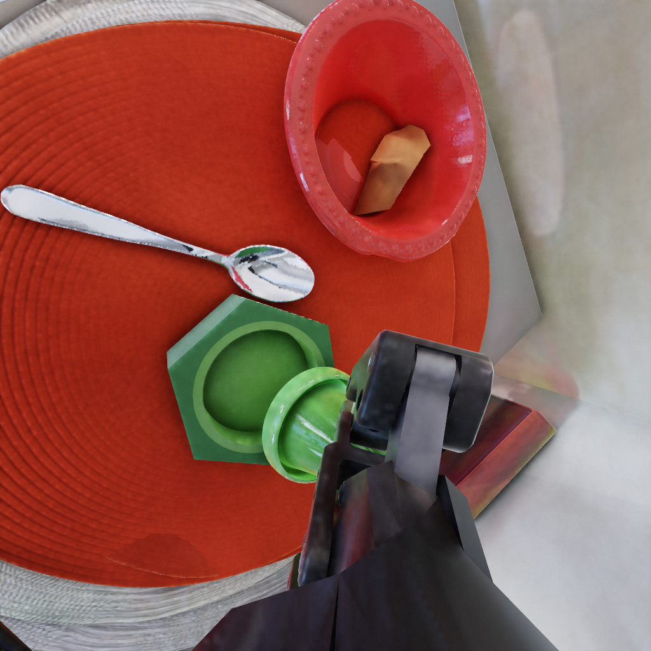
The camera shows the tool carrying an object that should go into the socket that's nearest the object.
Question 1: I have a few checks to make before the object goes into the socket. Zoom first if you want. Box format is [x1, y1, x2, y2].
[170, 290, 470, 590]
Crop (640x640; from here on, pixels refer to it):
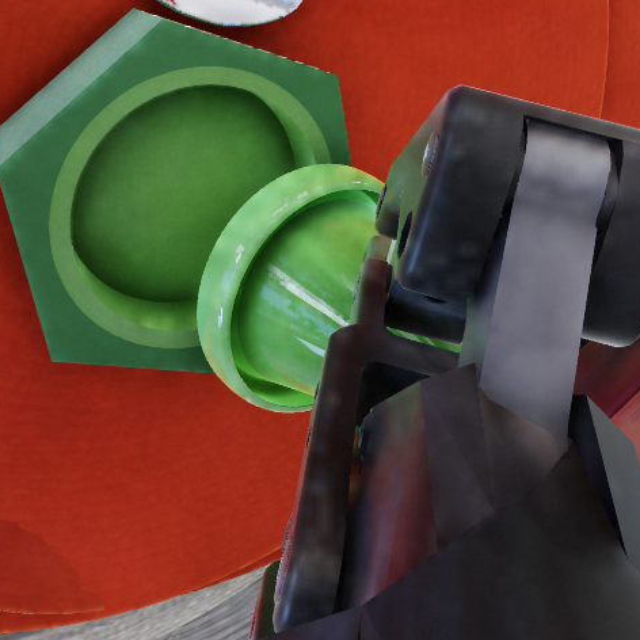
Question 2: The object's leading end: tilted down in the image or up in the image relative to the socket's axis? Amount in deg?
2 degrees up
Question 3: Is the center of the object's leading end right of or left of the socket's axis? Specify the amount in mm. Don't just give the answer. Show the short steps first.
Leading end at [306, 279], socket at [204, 210]
Gap along the axis ≈ 10.6 mm
Pushed straight in, it lands at [292, 264]
Its miss has a component of 87.8 px right
Scale that way ≈ 3.31 px/mm
Offset = 87.8 / 3.31 = 26.5 mm
So: 26.5 mm right
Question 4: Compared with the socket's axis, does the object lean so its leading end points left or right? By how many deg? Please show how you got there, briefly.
Leading end at [306, 279]
20 mm back along its center line: [347, 310]
If it were straight, that would be at [337, 310]
The difference has a component of 10.4 px right
At about 3.46 px/mm, that's 10.4 / 3.46 = 3.0 mm
Its back end leans asin(3.0 / 20) = 9° that way, so its leading end points left
So: 9 degrees left
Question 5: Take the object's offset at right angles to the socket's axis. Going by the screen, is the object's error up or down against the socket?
The error is down on the screen.
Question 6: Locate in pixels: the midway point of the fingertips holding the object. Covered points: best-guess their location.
[380, 331]
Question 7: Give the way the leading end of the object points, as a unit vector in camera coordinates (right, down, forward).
[-0.57, -0.18, 0.80]
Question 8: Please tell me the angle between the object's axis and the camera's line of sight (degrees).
43
